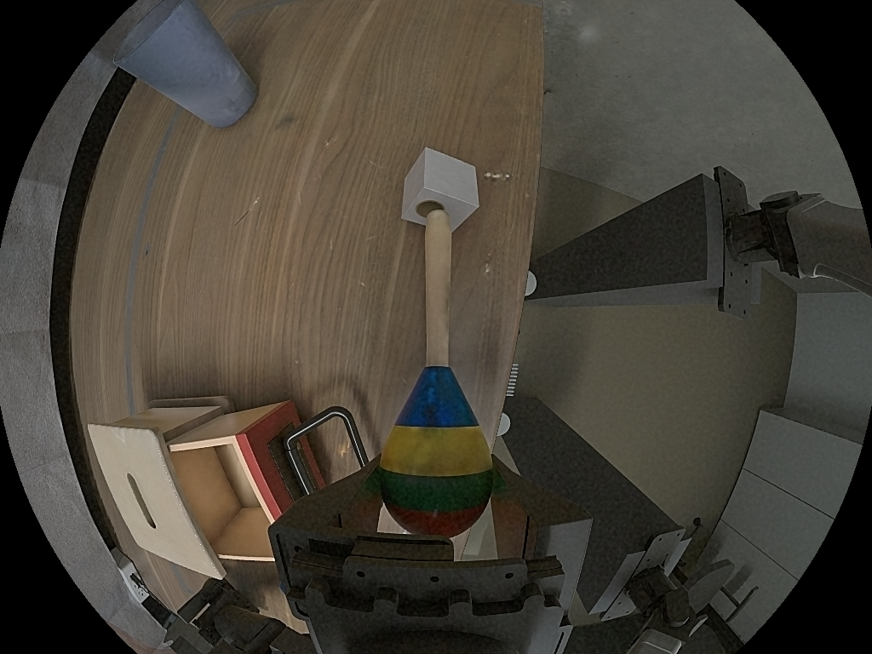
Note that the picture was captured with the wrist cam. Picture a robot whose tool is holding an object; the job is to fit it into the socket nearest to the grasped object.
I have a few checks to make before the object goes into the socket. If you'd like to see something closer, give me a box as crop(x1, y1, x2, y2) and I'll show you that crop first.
crop(360, 170, 490, 300)
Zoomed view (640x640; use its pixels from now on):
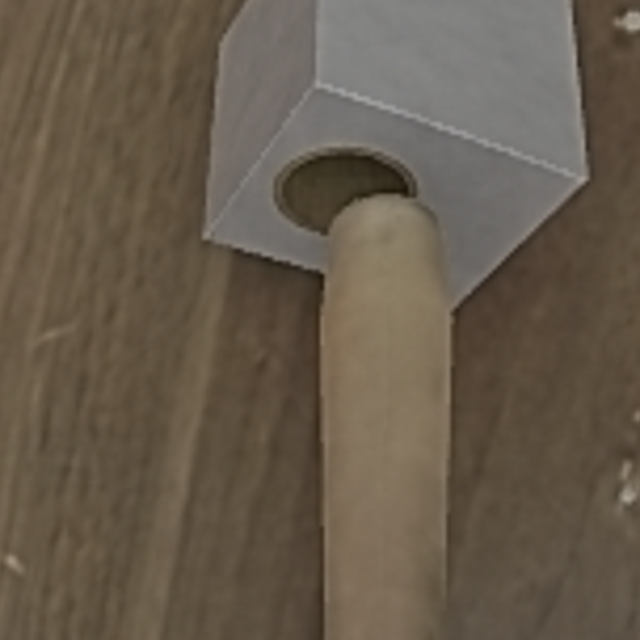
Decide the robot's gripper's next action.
Shift the object 5.7 mm left and 3.6 mm farther from the camera. Then guide it straight in.
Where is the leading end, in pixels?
(387, 218)
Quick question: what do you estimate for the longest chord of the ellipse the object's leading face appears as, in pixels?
104 px
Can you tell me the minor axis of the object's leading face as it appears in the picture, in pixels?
62 px
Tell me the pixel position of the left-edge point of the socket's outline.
(281, 193)
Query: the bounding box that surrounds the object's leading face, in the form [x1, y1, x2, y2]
[335, 186, 439, 248]
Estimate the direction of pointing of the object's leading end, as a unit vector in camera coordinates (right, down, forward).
[0.01, -0.96, 0.28]
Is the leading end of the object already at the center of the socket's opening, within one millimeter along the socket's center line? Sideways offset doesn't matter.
No
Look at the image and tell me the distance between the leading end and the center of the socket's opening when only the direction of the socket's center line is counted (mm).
7.2 mm
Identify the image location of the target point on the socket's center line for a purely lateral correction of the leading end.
(344, 234)
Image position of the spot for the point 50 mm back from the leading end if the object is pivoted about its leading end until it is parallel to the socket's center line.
(387, 555)
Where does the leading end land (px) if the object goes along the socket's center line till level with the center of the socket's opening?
(387, 177)
